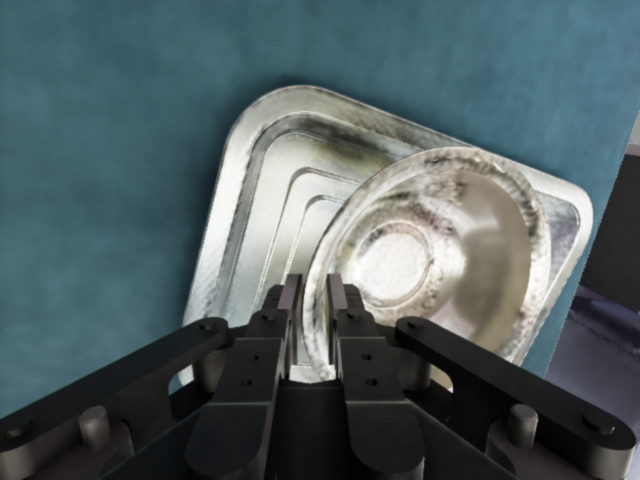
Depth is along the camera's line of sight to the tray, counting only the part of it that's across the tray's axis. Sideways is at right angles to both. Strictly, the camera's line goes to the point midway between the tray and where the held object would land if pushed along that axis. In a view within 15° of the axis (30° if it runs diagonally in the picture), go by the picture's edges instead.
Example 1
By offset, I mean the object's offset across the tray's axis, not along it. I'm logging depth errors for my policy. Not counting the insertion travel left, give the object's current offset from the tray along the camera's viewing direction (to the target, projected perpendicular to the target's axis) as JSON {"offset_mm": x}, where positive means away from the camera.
{"offset_mm": -28.4}
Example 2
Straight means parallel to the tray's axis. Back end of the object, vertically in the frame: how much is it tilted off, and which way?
6°, up
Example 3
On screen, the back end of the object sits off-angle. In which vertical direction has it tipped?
Up
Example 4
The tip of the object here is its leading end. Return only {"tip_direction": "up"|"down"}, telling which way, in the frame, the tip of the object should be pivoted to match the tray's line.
{"tip_direction": "up"}
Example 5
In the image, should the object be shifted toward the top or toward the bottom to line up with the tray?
Toward the bottom
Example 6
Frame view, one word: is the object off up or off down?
up
